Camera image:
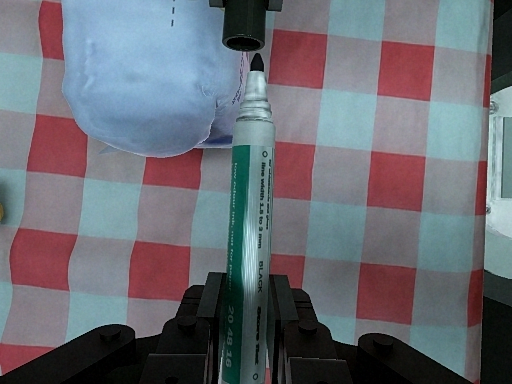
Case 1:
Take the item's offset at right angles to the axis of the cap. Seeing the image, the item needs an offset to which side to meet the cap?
The left
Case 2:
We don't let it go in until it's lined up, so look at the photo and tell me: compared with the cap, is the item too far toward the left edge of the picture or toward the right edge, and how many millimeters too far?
Toward the right edge, 5.5 mm
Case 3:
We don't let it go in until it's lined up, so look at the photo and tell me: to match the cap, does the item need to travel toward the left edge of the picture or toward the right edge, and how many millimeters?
Toward the left edge, 5.5 mm
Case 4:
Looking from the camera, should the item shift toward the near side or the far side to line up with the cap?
Far side
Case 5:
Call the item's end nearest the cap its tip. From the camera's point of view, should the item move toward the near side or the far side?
Toward the far side.
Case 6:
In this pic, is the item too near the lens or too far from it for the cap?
Too near
